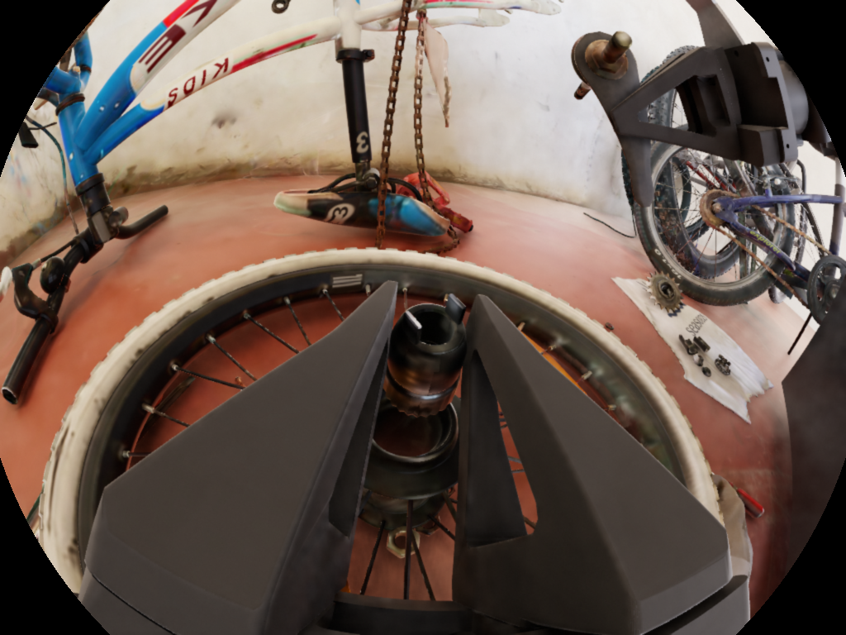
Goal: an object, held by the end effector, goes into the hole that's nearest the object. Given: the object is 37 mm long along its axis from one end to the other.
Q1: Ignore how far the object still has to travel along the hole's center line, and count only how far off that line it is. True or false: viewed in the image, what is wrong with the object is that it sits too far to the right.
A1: True
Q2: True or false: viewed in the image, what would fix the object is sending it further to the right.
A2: False
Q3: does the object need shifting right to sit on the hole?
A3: no
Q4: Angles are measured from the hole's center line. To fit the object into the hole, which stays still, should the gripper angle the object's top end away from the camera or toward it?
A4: Angle the top end 10 degrees away from the camera.
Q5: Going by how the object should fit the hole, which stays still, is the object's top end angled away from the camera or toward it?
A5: The top end is angled 10 degrees toward the camera.
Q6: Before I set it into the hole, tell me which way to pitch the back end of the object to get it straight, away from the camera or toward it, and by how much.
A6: Away from the camera by 10°
